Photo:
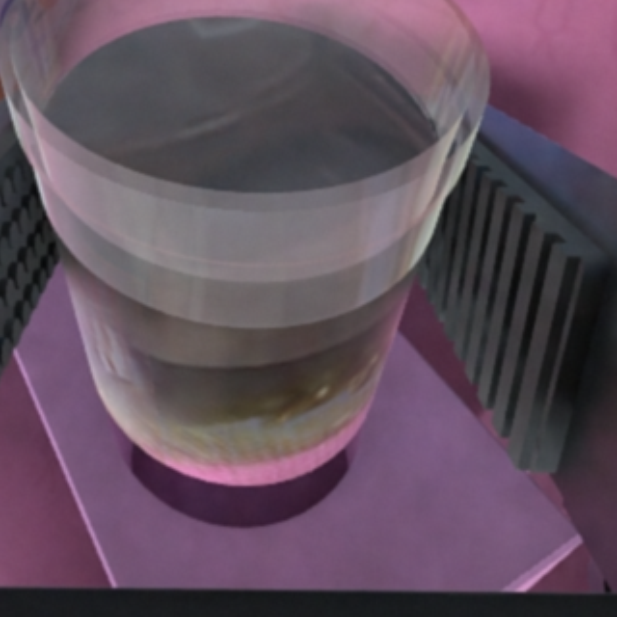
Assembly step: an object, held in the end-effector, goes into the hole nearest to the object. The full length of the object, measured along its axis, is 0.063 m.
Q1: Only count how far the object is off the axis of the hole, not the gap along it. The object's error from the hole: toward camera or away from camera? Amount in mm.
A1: Toward camera, 2.8 mm.
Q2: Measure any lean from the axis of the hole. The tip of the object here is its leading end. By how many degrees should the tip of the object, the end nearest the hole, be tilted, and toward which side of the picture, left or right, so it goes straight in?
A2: 3° to the right
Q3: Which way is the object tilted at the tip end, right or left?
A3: Left
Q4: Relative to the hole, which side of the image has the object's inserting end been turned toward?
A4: Left
